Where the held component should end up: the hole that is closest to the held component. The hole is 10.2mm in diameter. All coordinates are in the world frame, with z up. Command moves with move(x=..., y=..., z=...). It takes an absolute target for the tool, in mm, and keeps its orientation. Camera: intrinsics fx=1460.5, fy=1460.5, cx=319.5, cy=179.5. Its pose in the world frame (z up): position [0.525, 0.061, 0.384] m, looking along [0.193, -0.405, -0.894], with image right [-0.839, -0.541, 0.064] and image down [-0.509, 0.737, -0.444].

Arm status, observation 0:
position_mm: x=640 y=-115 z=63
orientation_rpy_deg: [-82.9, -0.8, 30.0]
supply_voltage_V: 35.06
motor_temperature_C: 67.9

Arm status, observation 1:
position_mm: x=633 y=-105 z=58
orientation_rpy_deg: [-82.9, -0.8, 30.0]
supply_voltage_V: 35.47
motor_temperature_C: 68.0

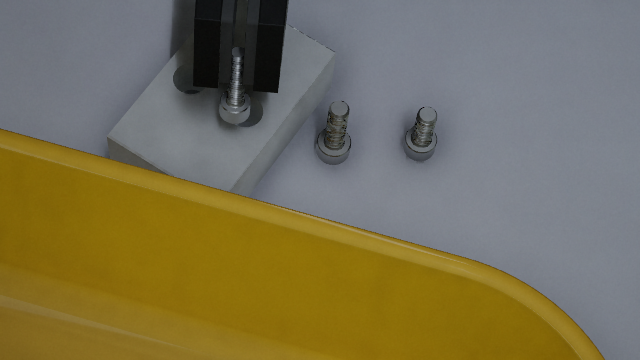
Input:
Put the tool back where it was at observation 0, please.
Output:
move(x=640, y=-115, z=63)

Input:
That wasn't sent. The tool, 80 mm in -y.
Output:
move(x=633, y=-185, z=58)
